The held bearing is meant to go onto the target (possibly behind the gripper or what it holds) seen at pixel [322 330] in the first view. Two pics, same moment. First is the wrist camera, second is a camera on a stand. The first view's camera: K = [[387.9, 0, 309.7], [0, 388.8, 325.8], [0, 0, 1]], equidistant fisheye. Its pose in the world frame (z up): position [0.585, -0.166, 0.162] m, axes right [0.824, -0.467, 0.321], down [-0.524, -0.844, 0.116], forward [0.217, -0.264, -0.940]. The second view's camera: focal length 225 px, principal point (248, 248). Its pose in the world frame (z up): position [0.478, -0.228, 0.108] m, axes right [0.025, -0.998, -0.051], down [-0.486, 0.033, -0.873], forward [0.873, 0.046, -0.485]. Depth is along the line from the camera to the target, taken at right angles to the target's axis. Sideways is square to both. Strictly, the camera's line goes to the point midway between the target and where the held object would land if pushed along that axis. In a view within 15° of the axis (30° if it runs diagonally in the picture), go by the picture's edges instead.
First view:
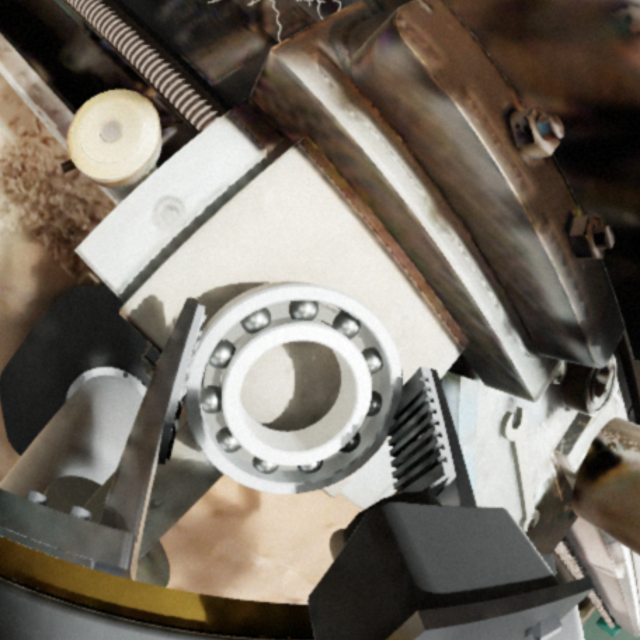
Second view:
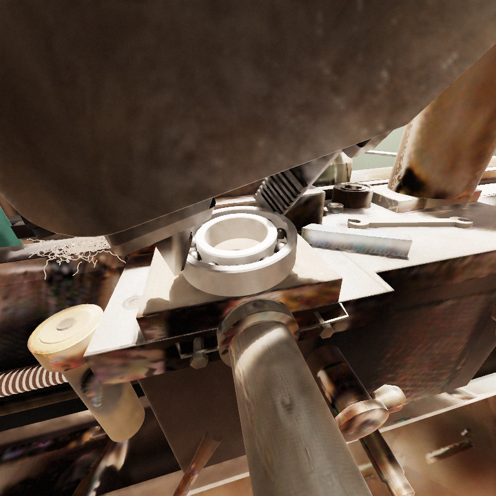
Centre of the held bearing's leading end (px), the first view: (290, 382)
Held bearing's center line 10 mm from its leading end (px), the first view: (295, 392)
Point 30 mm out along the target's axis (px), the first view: (355, 342)
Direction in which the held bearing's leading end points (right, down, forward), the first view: [-0.23, -0.17, 0.96]
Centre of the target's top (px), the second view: (233, 254)
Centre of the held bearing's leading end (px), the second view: (238, 254)
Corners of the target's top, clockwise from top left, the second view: (157, 238), (285, 220), (344, 278), (133, 318)
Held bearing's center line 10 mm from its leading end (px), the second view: (236, 241)
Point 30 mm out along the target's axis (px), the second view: (229, 216)
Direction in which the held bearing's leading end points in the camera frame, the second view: [0.06, 0.81, 0.58]
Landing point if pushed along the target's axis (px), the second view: (239, 271)
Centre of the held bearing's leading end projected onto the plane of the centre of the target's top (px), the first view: (281, 374)
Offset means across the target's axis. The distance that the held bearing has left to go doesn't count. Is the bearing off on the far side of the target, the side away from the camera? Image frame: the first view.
No
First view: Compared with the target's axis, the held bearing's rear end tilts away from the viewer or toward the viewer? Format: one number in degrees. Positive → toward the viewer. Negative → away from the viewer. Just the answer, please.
3
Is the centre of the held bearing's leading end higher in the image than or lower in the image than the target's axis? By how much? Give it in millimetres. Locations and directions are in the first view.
22.3 mm lower
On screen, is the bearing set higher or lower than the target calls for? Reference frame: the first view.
lower
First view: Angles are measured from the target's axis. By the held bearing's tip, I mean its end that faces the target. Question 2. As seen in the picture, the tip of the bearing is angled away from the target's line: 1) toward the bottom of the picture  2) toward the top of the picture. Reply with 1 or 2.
2
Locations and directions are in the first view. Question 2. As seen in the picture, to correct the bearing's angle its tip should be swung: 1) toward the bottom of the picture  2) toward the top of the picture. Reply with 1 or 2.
1
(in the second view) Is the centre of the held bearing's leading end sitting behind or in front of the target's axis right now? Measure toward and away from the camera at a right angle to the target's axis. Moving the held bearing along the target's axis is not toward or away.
In front
